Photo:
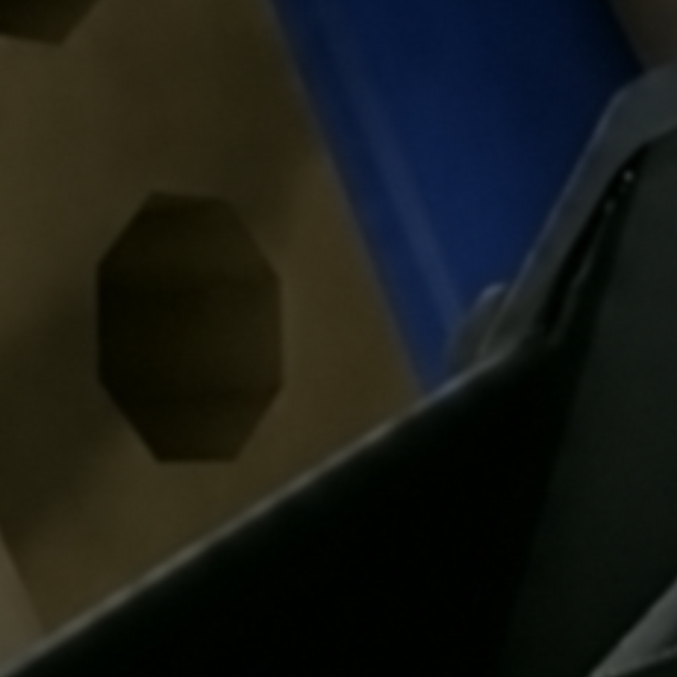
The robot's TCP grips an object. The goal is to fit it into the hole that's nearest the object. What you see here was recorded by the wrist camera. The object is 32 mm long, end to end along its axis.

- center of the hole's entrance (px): (193, 328)
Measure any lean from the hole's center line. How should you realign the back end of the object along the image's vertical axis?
Tilt it down
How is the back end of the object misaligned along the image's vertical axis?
Tilted up
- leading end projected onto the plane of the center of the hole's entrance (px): (268, 380)
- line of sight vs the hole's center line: 48.1°
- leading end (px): (458, 363)
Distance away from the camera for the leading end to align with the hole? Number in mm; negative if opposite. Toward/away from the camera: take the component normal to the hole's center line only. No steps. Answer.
-5
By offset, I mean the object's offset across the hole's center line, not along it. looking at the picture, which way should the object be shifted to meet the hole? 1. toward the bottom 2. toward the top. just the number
2
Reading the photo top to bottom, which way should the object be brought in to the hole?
Toward the top
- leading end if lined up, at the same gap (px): (386, 308)
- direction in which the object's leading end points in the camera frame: [-0.83, 0.27, 0.48]
